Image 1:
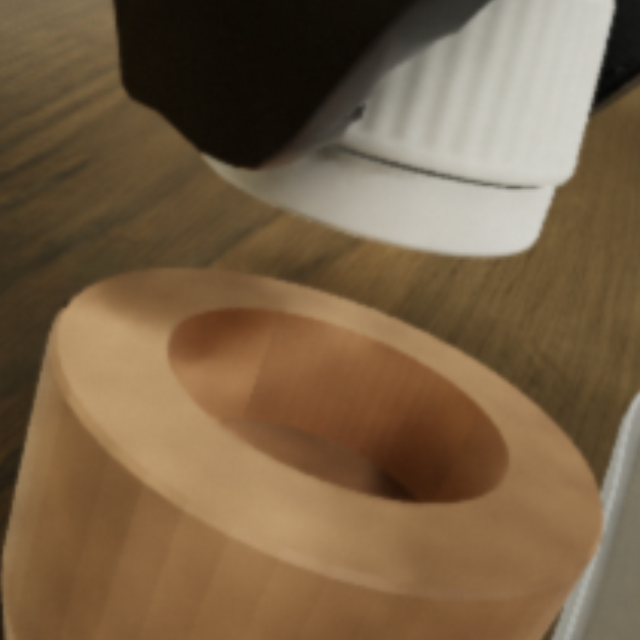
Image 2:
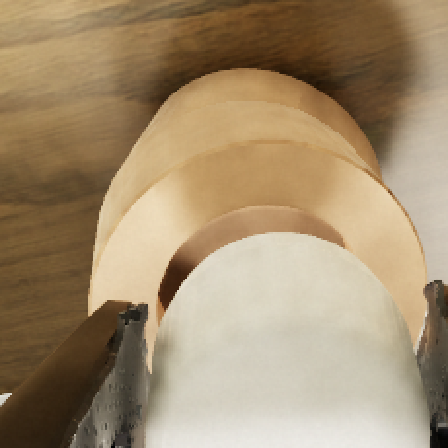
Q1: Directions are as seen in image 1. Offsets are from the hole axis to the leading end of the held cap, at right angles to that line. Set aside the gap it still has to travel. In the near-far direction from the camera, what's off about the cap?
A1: It's too far from the camera.
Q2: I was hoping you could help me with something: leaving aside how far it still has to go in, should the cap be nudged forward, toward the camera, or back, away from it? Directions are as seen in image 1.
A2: forward
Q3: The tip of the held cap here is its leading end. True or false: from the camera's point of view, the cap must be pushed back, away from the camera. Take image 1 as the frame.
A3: False
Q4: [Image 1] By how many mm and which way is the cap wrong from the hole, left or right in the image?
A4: 4 mm left
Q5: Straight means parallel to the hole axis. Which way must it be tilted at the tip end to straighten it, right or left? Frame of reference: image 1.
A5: left
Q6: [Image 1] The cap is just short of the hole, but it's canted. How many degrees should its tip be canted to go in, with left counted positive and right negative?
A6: +4°
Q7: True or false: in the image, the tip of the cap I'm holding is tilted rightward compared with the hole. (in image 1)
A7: True
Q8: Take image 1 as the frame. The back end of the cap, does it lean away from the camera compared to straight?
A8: No
